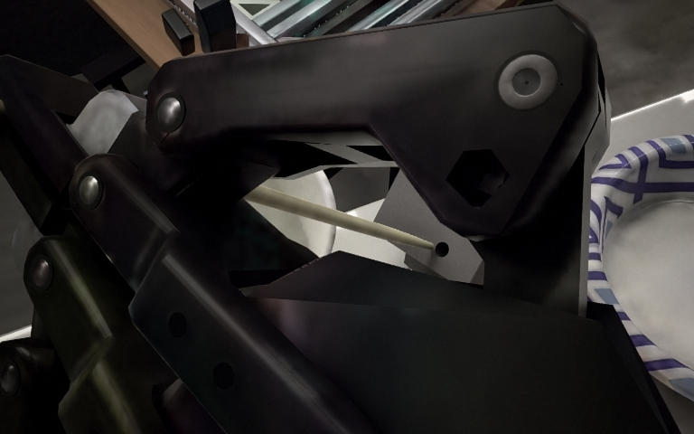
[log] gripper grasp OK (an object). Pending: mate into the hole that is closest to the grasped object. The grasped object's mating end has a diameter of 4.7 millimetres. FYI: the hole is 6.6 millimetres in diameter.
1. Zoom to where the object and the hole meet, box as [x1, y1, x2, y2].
[380, 200, 480, 300]
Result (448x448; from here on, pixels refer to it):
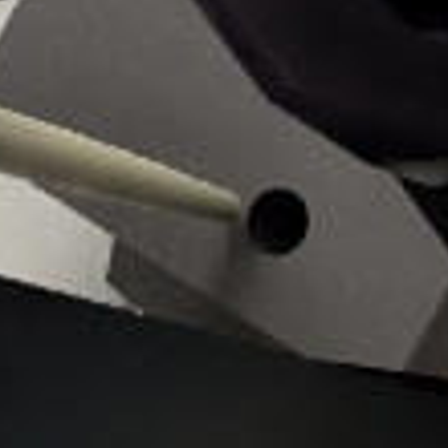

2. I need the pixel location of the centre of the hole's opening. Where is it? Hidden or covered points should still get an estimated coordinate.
[277, 222]

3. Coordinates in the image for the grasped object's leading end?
[230, 209]

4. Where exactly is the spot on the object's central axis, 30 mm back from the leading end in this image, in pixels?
[60, 156]

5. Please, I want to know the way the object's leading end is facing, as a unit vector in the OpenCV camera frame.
[0.60, 0.19, 0.78]

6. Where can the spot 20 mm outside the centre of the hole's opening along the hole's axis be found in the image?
[172, 190]

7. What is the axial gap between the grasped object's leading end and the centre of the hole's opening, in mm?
2.1 mm

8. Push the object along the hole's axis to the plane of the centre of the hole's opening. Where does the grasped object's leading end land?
[240, 212]

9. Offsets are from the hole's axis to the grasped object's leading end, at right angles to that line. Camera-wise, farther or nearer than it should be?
Farther

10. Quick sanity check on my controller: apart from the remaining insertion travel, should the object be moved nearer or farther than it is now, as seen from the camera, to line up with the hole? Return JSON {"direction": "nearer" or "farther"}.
{"direction": "nearer"}

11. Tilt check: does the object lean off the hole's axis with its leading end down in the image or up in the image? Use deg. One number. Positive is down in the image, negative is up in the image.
0.4

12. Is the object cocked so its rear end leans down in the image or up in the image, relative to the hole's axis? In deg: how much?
Up, 0.4°

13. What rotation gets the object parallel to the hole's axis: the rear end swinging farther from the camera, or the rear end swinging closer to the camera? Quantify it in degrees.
Closer, 0.5°

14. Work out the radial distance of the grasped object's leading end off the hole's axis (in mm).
4.0 mm
